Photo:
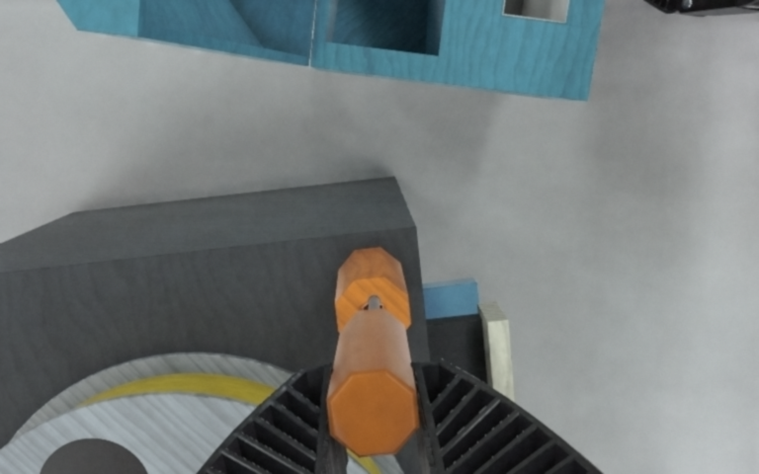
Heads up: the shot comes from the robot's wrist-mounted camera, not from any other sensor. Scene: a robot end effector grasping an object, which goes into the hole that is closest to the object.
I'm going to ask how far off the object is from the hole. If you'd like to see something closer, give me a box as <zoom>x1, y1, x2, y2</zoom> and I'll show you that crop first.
<zoom>290, 230, 420, 360</zoom>
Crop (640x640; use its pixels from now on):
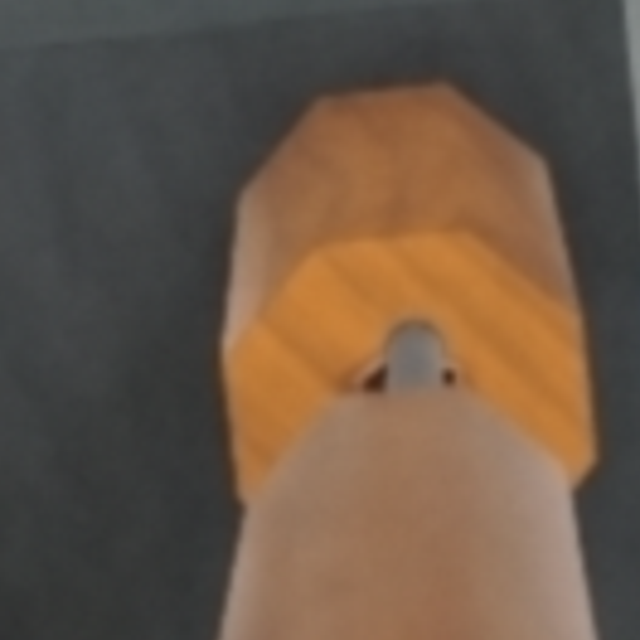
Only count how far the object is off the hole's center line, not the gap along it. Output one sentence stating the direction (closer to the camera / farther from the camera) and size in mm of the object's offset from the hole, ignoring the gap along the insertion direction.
The object is 8.1 mm closer to the camera.
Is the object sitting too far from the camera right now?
No
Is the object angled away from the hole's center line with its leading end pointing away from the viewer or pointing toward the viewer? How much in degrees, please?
away, 5 degrees
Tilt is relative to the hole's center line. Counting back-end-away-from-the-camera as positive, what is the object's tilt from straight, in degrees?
-5 degrees
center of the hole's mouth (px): [410, 409]
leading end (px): [415, 343]
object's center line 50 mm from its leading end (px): [413, 551]
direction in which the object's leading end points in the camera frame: [0.00, -0.10, 0.99]
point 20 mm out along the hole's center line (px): [416, 510]
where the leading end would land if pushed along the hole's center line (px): [410, 280]
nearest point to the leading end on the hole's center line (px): [414, 481]
